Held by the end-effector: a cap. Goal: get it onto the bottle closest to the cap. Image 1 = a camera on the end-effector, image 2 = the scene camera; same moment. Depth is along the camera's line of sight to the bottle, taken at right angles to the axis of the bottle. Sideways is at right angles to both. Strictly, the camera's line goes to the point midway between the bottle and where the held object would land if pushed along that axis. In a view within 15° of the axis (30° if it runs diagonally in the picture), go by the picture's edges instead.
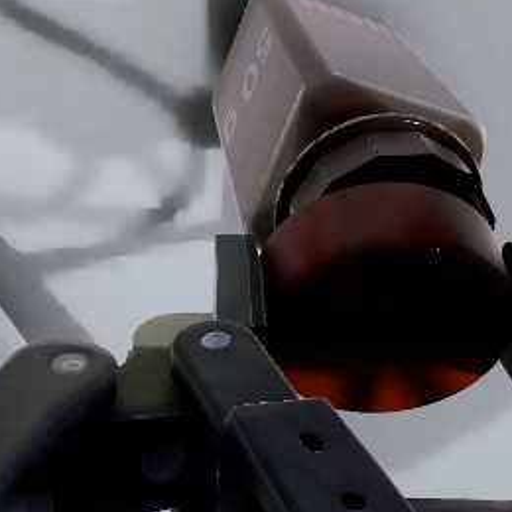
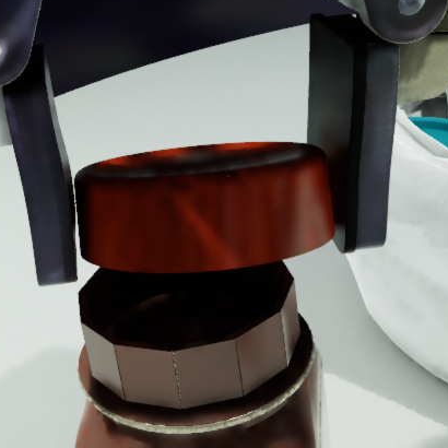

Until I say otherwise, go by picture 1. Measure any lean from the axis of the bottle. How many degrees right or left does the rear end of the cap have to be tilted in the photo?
11° right.

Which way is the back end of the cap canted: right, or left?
It's canted left.

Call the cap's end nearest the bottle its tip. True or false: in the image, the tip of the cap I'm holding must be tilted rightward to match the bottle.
False

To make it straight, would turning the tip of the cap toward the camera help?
No

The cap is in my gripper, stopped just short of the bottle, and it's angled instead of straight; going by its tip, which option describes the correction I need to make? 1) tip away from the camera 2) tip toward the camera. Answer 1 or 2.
1

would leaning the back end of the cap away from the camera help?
no

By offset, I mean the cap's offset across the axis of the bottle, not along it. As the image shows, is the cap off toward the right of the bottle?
No
